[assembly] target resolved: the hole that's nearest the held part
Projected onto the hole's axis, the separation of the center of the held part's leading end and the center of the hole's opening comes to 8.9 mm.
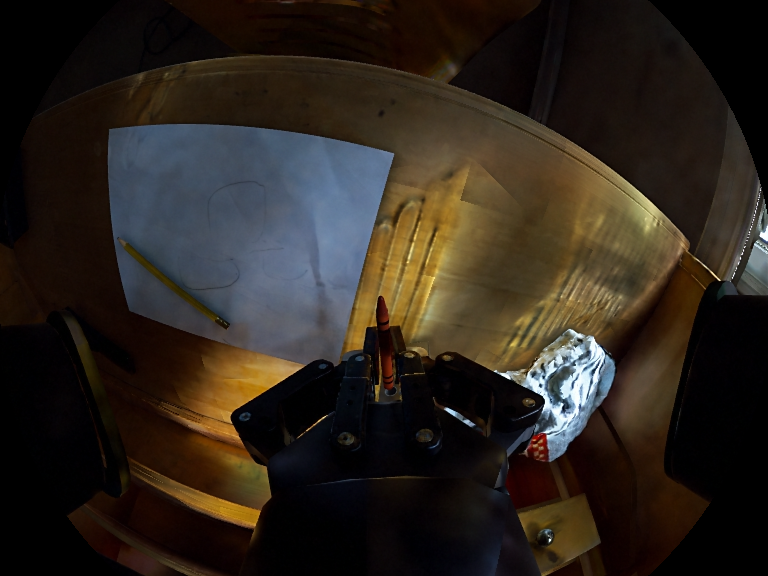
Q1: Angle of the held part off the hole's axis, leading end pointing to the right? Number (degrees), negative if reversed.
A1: -8.2

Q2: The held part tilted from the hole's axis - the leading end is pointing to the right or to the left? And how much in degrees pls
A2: 8.2 degrees left
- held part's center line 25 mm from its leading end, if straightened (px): [381, 365]
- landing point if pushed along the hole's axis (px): [390, 392]
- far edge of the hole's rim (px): [389, 387]
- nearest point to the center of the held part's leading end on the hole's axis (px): [388, 384]
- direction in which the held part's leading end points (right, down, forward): [0.06, 0.85, 0.52]
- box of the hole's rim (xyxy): [385, 386, 396, 395]
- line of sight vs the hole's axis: 38.7 degrees

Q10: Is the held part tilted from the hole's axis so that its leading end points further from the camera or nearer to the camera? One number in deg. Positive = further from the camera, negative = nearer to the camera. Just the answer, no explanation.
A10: 3.0

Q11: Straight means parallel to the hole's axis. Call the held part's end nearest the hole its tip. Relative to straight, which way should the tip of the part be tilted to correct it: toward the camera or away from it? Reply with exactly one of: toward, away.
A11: toward
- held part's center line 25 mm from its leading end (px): [386, 365]

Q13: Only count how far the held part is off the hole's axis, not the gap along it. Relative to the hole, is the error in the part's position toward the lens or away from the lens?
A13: Toward the lens
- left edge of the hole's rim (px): [385, 392]
